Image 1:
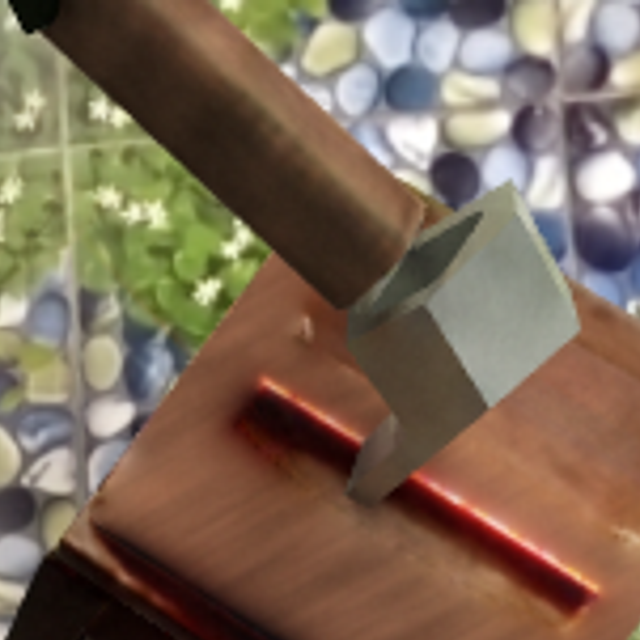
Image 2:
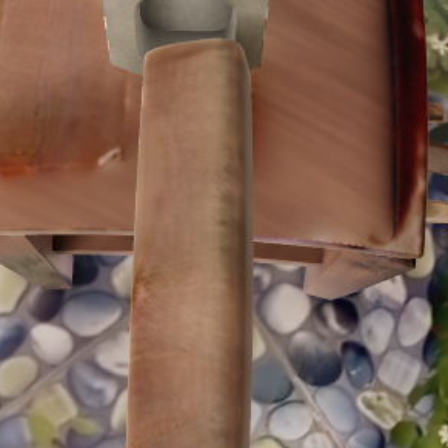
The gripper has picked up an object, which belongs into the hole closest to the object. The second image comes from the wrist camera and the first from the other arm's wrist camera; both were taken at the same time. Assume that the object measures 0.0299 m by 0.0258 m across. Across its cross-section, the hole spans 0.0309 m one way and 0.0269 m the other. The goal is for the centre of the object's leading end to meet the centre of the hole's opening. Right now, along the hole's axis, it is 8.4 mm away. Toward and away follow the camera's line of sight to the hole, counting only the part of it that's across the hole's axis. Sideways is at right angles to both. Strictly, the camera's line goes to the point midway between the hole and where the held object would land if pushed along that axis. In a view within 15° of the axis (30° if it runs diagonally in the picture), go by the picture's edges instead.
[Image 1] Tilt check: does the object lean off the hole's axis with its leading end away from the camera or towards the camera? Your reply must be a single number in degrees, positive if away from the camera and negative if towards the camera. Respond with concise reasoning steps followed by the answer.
If it were straight, the object would be seen about 71° from end-on
It's seen about 80° from end-on
Its back end leans 80 - 71 = 9° away from the camera, so its leading end points towards the camera
=> -9
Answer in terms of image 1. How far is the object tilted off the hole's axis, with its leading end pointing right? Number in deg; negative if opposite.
+10
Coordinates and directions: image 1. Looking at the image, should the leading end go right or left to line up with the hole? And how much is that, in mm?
right, 7.4 mm
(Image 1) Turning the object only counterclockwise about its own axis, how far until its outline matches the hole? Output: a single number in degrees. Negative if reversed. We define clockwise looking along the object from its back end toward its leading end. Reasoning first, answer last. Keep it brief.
Across its leading end, its midline runs from [355, 295] to [419, 233]
Matched to the hole, that would run from [359, 289] to [415, 239]
So it's rolled about 15° counterclockwise
=> -15
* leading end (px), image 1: [386, 265]
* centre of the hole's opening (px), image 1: [423, 265]
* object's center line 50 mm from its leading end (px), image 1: [277, 161]
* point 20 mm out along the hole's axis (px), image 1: [392, 215]
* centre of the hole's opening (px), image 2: [185, 31]
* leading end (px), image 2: [199, 60]
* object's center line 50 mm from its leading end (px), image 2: [196, 198]
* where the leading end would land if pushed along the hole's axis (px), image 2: [199, 45]
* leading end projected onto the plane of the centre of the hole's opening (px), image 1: [398, 285]
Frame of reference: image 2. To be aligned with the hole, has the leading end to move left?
yes
